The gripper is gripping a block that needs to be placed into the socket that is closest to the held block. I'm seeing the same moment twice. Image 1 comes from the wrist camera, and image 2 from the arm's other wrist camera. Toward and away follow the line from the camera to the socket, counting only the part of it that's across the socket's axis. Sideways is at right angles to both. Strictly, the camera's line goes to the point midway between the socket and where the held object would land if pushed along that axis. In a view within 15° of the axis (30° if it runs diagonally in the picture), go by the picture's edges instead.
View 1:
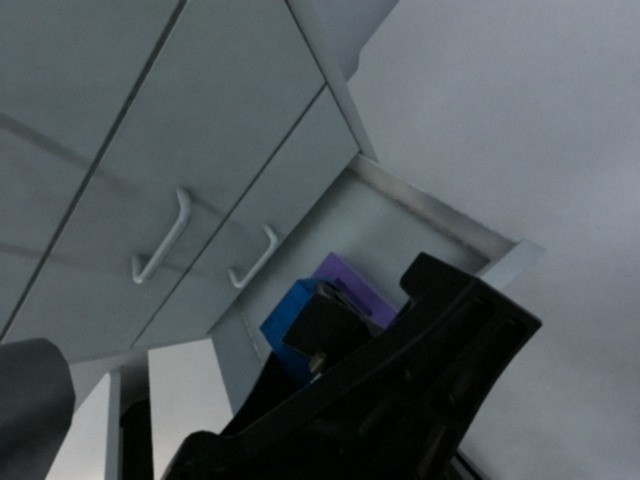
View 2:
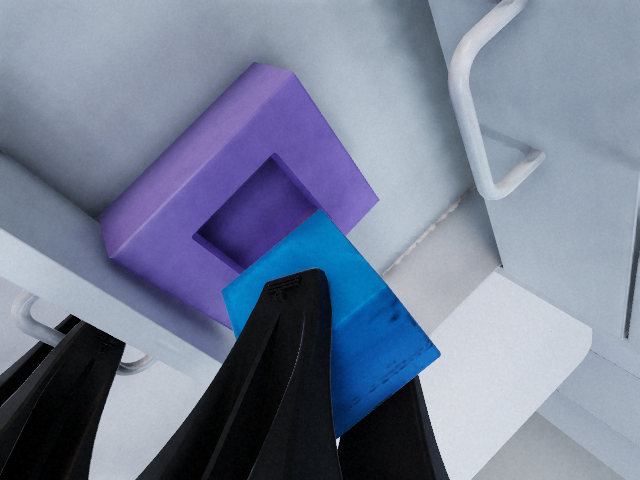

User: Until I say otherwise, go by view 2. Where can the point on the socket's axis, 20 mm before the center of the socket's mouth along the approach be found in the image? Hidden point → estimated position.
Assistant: (288, 246)
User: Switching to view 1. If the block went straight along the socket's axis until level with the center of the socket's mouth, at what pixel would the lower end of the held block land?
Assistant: (345, 312)
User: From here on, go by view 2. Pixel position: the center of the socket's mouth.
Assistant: (268, 227)
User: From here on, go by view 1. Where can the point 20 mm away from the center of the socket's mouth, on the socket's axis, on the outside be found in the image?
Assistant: (329, 313)
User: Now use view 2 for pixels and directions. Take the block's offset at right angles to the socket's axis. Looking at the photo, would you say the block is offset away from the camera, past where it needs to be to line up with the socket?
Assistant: Yes
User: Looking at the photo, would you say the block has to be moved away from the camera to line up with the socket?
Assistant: No
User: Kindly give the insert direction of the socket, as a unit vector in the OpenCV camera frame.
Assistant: [-0.52, -0.43, 0.74]
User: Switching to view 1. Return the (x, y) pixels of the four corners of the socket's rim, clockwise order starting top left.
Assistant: (337, 276), (373, 313), (339, 350), (310, 310)
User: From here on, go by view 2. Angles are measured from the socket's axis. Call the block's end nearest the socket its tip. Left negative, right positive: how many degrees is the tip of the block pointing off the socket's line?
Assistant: 9°
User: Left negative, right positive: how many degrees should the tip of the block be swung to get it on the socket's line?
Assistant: -9°
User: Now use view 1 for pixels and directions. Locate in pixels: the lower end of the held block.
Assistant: (328, 315)
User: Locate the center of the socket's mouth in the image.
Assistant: (338, 311)
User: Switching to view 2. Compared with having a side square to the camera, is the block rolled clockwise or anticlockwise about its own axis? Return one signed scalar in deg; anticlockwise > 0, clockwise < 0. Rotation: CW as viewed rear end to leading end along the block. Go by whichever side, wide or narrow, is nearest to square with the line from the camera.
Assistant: 11
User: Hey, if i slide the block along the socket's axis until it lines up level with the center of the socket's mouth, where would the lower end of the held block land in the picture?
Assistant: (266, 242)
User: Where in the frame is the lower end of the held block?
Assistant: (304, 282)
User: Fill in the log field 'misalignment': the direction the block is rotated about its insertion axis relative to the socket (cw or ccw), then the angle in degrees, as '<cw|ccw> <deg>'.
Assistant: cw 2
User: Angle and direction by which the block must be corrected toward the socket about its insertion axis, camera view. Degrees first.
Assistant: 2° counterclockwise
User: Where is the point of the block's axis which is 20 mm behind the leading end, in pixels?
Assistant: (323, 314)
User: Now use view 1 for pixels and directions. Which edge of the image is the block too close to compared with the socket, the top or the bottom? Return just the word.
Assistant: bottom
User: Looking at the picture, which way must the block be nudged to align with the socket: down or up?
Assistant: Up
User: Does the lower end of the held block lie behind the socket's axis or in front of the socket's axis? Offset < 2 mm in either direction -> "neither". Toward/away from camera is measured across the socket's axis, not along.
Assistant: in front
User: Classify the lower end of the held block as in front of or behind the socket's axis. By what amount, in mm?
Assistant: 8 mm in front
